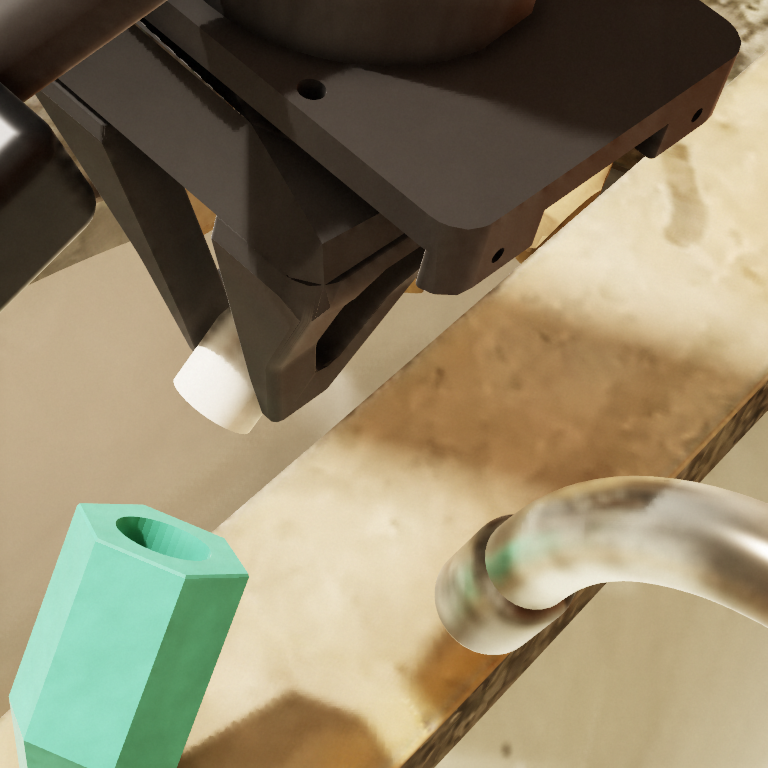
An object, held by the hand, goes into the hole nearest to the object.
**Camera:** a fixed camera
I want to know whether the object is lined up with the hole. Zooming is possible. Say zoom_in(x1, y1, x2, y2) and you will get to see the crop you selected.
zoom_in(30, 340, 340, 650)
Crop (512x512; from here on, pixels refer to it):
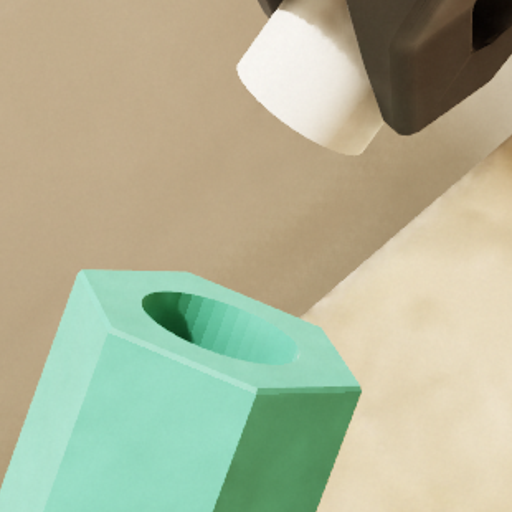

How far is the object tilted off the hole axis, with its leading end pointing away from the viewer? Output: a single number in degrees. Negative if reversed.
4

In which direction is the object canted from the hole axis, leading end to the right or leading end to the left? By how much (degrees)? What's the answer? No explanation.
left, 15°

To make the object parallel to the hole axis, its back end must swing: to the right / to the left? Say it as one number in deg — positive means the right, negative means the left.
-15

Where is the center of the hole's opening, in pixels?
[221, 327]

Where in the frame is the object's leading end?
[300, 107]

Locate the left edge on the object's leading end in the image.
[237, 64]

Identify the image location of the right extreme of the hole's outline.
[299, 355]

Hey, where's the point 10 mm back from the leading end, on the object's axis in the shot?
[351, 36]

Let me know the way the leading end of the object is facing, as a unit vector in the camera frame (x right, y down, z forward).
[-0.58, 0.78, 0.22]

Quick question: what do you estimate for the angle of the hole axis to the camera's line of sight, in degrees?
73°

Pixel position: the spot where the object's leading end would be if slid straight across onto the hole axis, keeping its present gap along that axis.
[302, 107]

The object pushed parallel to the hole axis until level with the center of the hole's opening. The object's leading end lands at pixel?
[219, 327]
